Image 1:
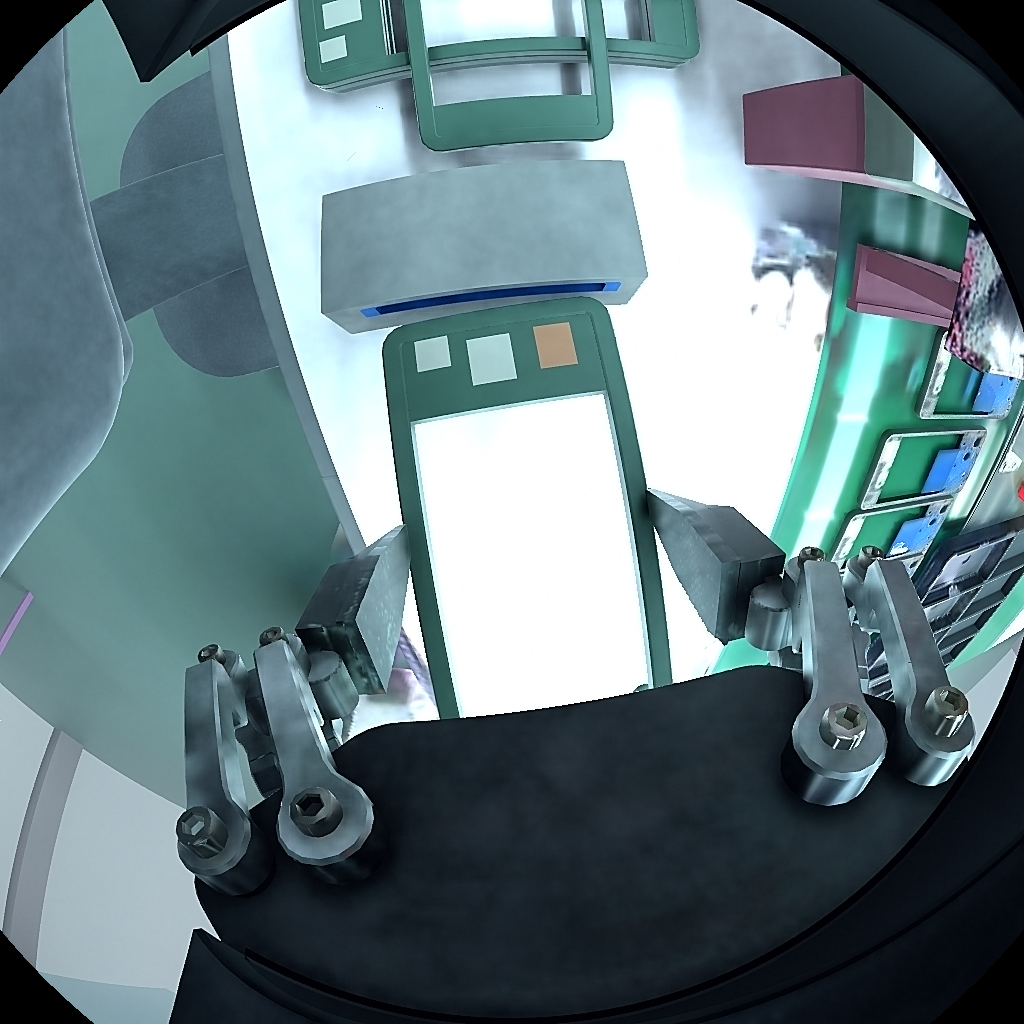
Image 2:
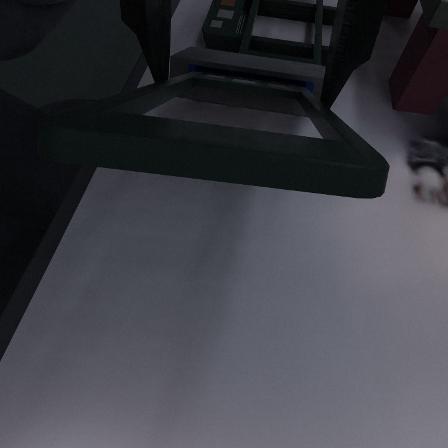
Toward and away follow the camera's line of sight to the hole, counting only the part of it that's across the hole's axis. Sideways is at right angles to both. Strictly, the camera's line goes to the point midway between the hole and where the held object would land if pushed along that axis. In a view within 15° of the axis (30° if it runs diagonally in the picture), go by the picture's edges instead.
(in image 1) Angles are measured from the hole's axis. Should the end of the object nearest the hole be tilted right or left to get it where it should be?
right
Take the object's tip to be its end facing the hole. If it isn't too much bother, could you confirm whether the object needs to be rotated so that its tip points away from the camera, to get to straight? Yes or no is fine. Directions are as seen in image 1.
No
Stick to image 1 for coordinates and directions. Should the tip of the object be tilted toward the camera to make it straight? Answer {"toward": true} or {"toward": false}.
{"toward": true}
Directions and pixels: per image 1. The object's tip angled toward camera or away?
away
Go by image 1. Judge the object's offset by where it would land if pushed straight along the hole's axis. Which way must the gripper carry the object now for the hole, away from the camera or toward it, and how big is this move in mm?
Toward the camera, 2 mm.
